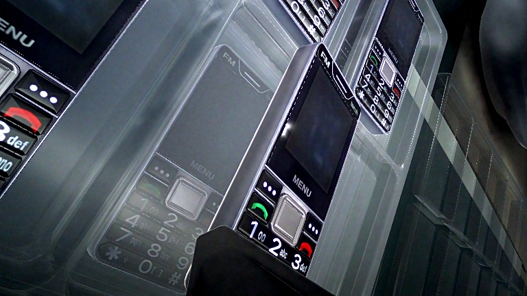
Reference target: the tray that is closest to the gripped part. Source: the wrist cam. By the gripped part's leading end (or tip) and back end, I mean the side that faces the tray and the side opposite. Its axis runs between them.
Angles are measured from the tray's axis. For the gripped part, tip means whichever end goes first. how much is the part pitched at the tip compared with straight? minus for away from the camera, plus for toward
+8°

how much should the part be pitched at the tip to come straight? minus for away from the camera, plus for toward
-8°

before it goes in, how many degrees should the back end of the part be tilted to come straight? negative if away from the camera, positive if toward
+8°

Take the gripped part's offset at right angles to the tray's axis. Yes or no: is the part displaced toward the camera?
No

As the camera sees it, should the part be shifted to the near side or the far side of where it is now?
the near side

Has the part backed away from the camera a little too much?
Yes

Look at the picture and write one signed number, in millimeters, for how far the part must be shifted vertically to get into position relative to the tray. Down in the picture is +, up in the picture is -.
-1.1 mm
